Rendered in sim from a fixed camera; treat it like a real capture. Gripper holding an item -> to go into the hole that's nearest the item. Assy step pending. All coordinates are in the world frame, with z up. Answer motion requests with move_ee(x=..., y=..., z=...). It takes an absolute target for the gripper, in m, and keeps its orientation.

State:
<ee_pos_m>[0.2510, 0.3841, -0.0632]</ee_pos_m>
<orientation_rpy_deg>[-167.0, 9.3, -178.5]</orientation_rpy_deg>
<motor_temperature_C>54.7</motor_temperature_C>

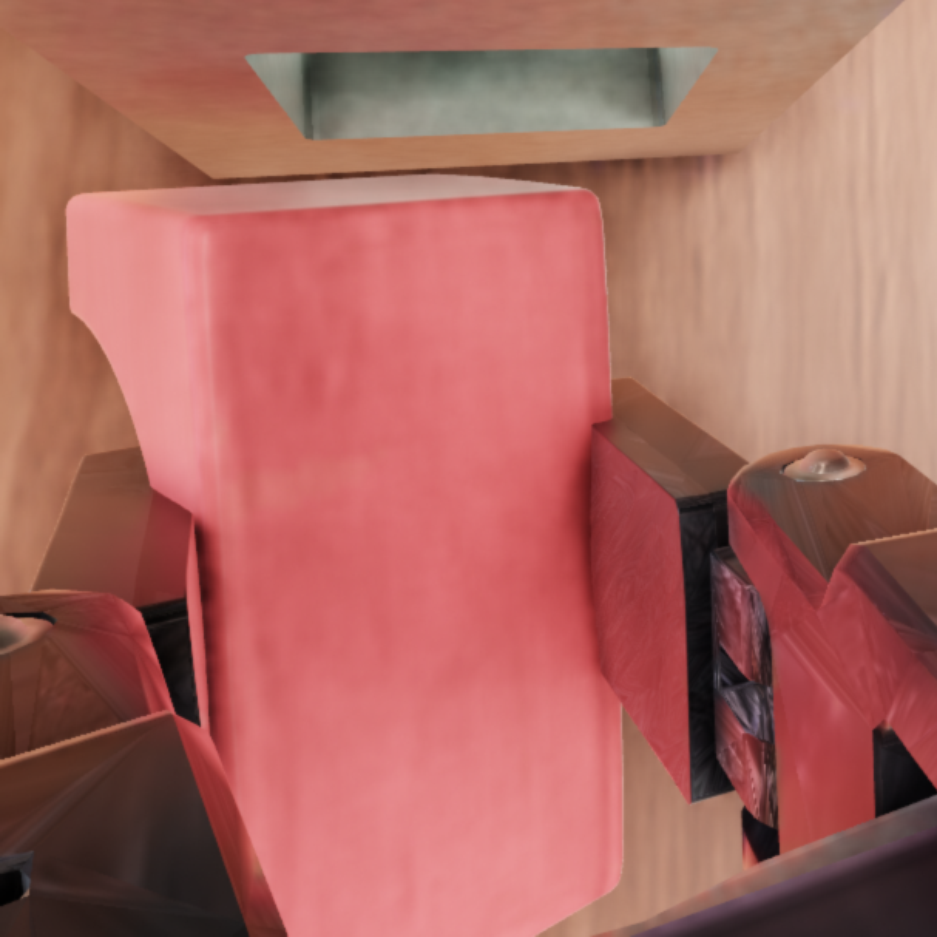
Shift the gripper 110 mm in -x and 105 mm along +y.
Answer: move_ee(x=0.1410, y=0.4891, z=-0.0632)
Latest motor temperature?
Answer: 54.7 C
